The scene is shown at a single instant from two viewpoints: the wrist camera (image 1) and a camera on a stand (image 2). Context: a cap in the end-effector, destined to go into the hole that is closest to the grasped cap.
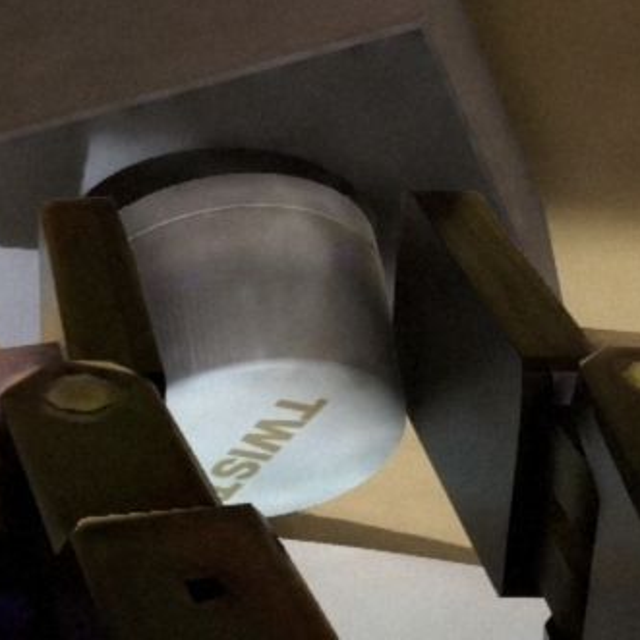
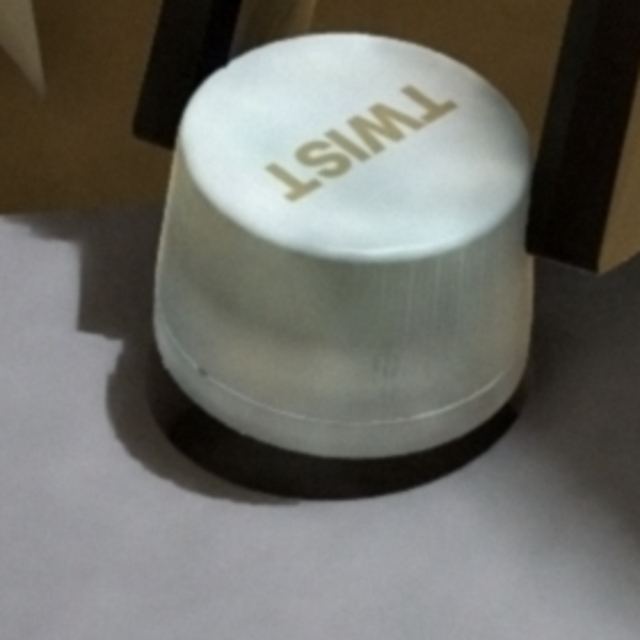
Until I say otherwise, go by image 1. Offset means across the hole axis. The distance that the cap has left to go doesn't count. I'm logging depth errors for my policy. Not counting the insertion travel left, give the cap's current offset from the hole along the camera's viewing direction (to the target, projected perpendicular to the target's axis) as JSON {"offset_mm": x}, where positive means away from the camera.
{"offset_mm": -0.8}
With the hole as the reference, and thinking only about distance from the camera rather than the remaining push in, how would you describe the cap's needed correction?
Further from the camera
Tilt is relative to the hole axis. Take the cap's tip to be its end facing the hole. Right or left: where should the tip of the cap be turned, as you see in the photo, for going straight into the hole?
right
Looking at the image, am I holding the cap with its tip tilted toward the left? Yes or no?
Yes
